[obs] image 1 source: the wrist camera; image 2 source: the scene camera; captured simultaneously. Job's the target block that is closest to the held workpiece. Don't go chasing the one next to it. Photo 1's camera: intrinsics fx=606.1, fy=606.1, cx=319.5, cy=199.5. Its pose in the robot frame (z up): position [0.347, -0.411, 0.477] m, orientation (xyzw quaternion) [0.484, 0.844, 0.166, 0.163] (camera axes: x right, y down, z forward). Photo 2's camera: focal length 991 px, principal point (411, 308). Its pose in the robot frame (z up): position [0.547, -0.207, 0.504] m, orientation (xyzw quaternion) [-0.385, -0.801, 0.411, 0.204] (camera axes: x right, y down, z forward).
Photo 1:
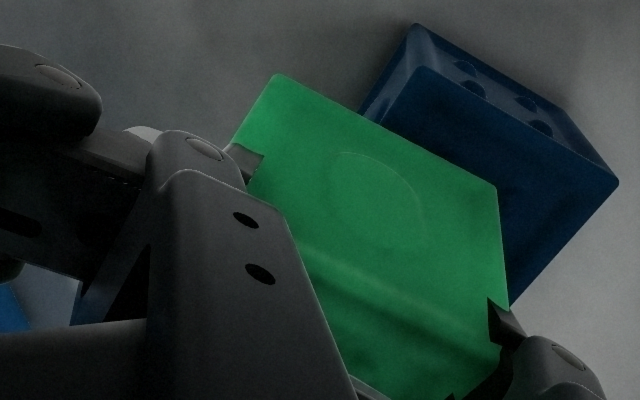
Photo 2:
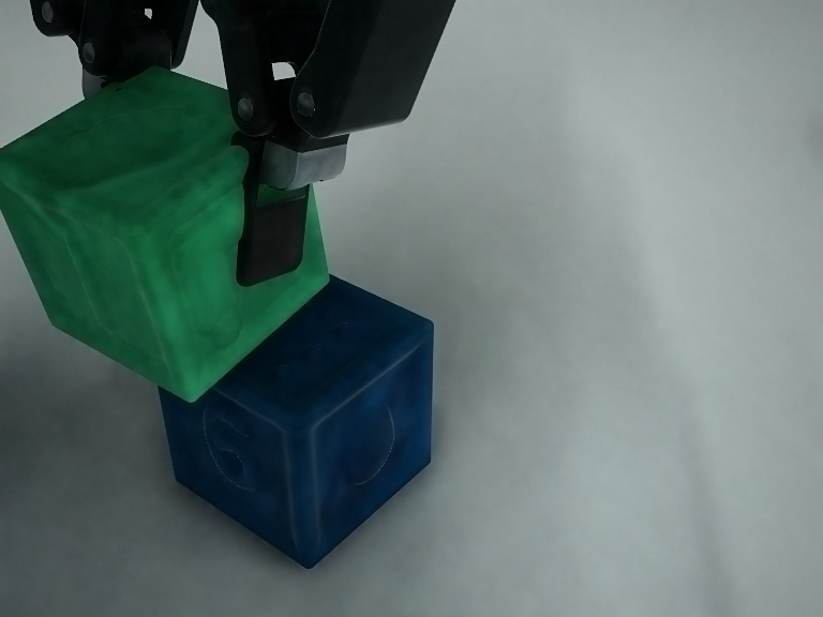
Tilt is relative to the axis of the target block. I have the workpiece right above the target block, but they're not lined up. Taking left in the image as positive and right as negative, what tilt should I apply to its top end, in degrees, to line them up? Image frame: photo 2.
-6°

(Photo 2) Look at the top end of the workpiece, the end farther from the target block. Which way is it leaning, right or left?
Left

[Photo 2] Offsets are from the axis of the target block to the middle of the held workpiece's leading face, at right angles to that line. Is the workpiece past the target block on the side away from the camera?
Yes

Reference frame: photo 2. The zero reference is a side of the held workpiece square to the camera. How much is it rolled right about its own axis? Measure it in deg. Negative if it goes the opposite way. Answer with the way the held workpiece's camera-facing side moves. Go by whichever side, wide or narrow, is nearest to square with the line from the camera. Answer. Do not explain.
+34

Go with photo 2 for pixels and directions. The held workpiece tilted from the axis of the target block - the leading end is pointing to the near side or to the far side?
Far side

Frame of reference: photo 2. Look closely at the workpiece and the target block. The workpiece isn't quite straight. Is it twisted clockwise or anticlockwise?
anticlockwise
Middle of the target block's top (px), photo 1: (452, 217)
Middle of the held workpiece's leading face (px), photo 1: (335, 215)
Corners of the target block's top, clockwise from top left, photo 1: (417, 61), (624, 184), (481, 343), (299, 246)
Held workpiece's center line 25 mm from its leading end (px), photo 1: (316, 284)
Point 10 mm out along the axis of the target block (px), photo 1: (456, 237)
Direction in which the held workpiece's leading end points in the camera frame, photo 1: [0.18, -0.54, 0.82]
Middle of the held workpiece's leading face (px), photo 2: (192, 304)
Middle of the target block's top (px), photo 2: (293, 328)
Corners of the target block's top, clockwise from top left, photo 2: (145, 337), (290, 251), (436, 320), (296, 425)
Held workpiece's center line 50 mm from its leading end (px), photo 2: (145, 147)
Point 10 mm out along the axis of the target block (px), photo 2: (291, 297)
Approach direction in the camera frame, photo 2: [-0.01, 0.82, 0.58]
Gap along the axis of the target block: 3.7 mm
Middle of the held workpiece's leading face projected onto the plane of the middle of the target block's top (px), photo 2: (194, 316)
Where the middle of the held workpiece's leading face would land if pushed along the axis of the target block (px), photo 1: (336, 208)
